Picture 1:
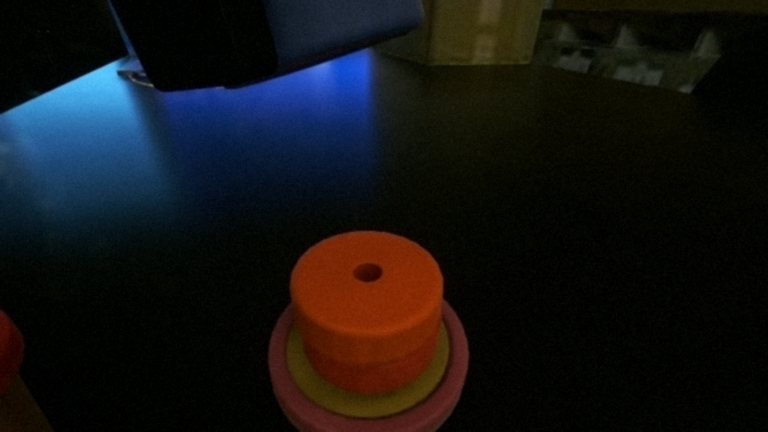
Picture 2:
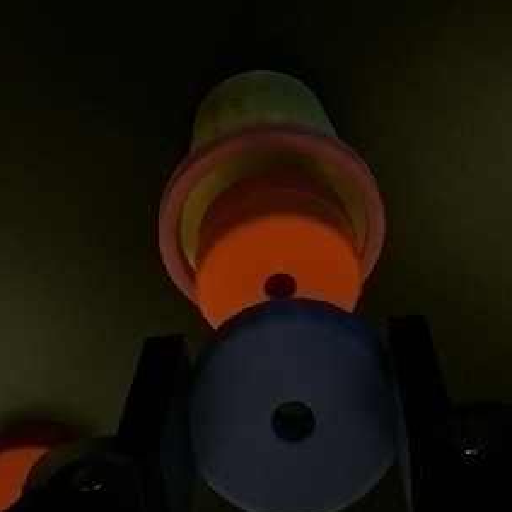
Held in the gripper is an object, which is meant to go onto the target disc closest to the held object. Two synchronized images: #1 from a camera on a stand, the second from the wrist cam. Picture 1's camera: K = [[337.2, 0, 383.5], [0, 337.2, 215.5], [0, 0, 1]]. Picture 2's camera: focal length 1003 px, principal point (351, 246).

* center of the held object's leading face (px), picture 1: (326, 58)
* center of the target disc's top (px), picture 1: (368, 271)
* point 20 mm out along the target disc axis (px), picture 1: (369, 198)
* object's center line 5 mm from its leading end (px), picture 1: (315, 28)
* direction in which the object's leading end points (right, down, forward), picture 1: [0.29, 0.86, 0.41]
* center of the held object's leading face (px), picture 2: (294, 396)
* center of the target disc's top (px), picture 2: (281, 287)
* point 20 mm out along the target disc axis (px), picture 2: (289, 343)
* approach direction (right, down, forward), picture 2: [-0.15, -0.53, 0.83]
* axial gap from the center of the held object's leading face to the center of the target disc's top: 46 mm
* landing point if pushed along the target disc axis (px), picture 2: (272, 253)
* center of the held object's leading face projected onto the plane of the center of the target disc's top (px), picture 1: (335, 260)

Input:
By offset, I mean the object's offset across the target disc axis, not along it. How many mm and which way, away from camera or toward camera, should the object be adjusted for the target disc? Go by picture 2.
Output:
9 mm away from the camera.

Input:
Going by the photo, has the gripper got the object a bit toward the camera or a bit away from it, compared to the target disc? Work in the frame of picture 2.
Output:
A bit toward the camera, 9 mm.

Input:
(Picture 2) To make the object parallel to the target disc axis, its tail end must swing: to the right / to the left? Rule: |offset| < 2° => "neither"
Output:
right

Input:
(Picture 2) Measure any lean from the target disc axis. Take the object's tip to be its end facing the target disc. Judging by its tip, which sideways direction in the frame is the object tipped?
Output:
Right

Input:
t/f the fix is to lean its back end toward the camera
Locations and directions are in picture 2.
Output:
false

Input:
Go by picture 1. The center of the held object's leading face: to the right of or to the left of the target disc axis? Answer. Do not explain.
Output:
left

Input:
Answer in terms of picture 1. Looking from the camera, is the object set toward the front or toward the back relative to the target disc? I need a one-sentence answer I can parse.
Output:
It is set toward the back.
